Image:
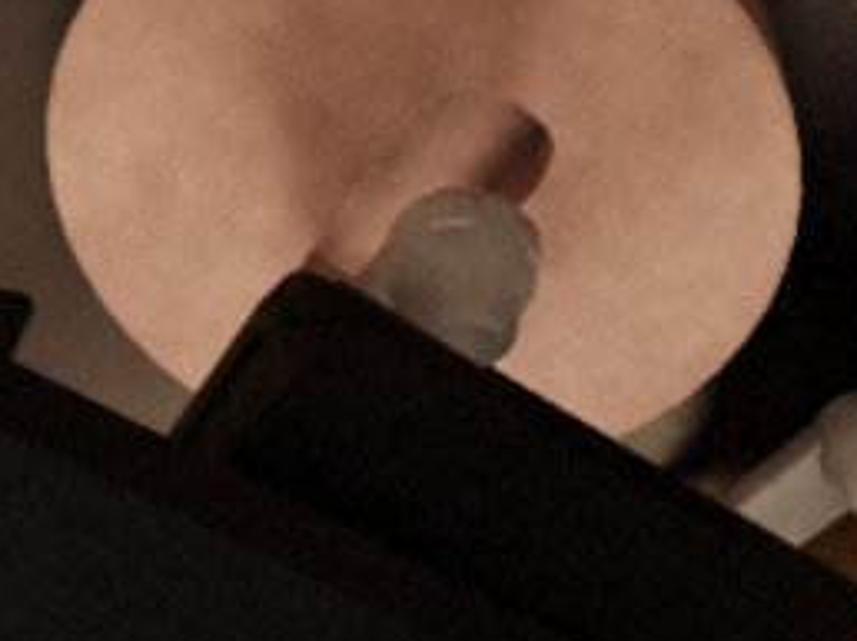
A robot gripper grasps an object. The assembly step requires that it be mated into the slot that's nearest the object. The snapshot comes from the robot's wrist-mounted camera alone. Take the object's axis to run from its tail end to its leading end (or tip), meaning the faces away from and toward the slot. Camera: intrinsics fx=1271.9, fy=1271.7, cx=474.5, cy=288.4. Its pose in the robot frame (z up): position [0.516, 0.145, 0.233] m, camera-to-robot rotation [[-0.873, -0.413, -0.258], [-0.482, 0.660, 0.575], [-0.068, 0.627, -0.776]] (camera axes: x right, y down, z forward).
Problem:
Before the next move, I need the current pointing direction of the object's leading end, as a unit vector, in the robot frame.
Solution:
[0.15, -0.06, -0.99]
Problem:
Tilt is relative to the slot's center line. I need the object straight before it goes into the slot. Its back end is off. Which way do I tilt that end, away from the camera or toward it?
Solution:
Toward the camera.
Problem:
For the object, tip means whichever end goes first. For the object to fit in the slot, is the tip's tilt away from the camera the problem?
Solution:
No
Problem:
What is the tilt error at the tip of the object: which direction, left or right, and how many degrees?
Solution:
Left, 7°
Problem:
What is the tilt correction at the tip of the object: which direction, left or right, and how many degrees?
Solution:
Right, 7°
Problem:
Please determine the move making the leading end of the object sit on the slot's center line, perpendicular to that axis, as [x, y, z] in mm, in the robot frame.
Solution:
[-0.2, -0.1, 0.0]
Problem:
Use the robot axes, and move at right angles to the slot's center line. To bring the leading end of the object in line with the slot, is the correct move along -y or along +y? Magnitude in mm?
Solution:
0 mm
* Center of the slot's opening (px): (419, 216)
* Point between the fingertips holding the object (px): (374, 352)
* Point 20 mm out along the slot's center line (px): (404, 302)
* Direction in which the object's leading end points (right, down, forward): [-0.03, -0.72, 0.69]
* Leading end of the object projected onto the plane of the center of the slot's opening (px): (418, 217)
